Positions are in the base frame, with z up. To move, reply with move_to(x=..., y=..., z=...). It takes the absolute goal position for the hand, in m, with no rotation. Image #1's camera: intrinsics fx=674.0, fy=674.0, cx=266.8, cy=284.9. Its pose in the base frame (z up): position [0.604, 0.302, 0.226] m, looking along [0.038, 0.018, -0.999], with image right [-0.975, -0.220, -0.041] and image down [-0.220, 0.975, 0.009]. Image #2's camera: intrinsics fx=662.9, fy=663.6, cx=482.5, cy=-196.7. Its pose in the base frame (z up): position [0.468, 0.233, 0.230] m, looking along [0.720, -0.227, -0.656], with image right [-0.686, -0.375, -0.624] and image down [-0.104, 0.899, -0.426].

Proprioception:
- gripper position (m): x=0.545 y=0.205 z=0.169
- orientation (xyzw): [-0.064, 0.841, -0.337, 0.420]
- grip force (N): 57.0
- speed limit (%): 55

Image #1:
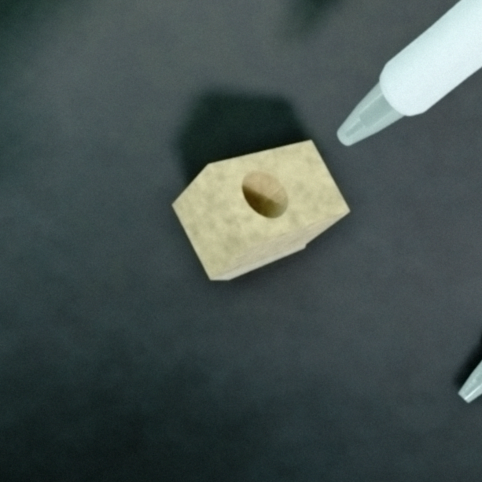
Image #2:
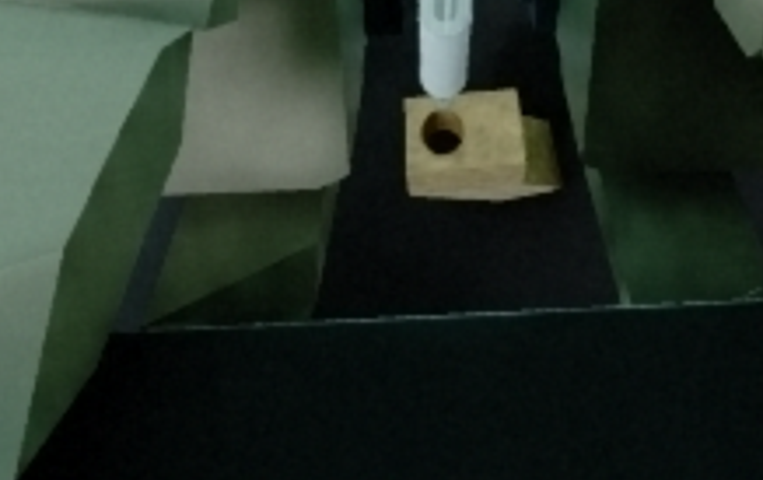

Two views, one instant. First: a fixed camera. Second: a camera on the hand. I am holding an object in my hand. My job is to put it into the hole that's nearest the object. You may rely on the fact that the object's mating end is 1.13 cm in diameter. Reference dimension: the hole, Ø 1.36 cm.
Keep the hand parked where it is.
move_to(x=0.545, y=0.205, z=0.169)
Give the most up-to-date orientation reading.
[-0.064, 0.841, -0.337, 0.420]
